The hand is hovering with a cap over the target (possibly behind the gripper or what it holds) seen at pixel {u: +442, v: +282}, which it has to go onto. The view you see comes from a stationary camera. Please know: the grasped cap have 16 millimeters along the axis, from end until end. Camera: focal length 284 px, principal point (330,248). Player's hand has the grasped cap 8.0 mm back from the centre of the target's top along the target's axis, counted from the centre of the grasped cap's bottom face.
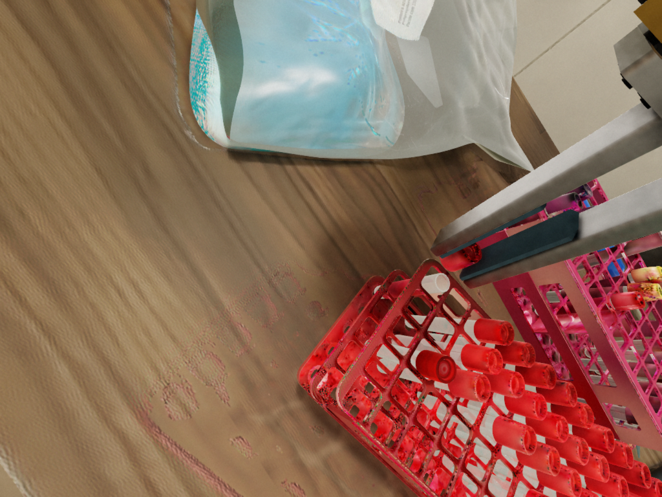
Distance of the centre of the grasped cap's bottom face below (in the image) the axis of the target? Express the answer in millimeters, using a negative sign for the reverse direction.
-12
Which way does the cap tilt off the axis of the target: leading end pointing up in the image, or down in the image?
down
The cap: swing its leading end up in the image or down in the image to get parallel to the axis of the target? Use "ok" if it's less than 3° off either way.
up
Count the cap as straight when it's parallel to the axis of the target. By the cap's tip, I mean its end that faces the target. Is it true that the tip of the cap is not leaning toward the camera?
No
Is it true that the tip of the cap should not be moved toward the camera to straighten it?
Yes
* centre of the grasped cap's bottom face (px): (449,259)
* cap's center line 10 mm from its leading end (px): (463,253)
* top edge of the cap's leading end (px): (444,247)
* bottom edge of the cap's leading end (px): (453,271)
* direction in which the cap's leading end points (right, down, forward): [-0.40, 0.35, 0.84]
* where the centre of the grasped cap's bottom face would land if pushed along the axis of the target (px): (439,262)
